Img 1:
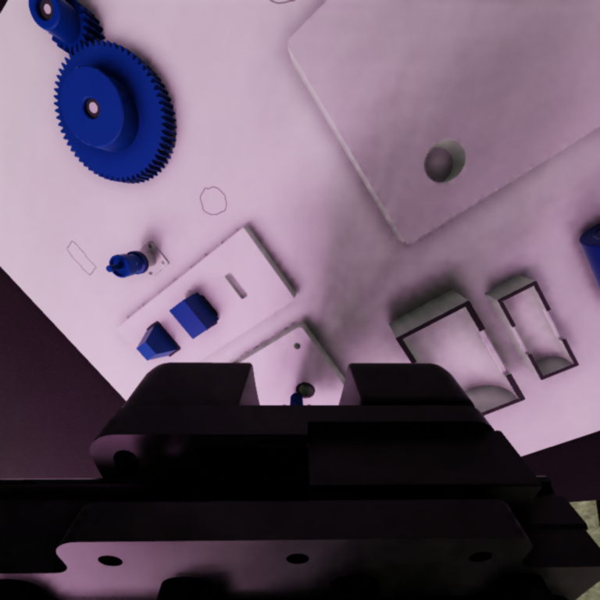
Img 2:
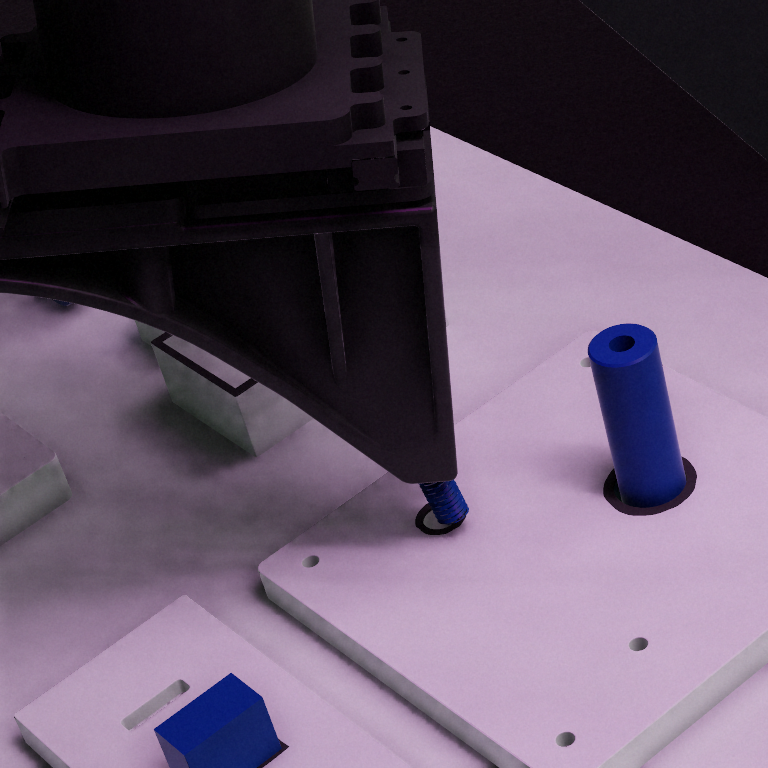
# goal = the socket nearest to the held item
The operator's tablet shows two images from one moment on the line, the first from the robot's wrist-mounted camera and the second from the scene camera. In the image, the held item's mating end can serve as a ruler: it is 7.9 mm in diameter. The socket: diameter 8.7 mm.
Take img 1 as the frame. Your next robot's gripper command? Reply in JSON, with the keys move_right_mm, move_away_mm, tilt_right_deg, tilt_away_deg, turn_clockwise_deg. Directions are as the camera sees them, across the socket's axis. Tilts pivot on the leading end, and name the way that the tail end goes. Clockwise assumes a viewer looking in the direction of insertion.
{"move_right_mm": 4.6, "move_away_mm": -4.4, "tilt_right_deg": -7, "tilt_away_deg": 12, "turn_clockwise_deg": 0}
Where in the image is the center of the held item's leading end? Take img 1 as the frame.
(296, 398)
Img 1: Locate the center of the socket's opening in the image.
(305, 390)
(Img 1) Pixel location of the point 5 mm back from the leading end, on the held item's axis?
(296, 402)
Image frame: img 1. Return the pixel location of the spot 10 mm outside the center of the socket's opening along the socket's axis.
(303, 400)
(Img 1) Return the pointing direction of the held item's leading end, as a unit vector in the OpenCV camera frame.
[-0.02, -0.12, 0.99]
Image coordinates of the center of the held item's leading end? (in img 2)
(453, 515)
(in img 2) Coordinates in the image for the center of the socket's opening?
(440, 516)
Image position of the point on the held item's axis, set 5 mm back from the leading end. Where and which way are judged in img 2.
(445, 498)
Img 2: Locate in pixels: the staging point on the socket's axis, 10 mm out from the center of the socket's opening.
(431, 485)
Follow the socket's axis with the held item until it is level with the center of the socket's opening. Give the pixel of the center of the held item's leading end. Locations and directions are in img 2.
(457, 528)
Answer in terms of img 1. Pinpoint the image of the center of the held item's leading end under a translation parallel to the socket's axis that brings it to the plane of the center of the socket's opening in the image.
(297, 394)
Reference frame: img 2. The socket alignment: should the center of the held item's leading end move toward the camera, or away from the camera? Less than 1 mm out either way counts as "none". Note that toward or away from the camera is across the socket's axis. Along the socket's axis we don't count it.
away
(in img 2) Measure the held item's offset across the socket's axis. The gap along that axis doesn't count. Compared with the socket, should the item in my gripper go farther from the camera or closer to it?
It should go farther from the camera.
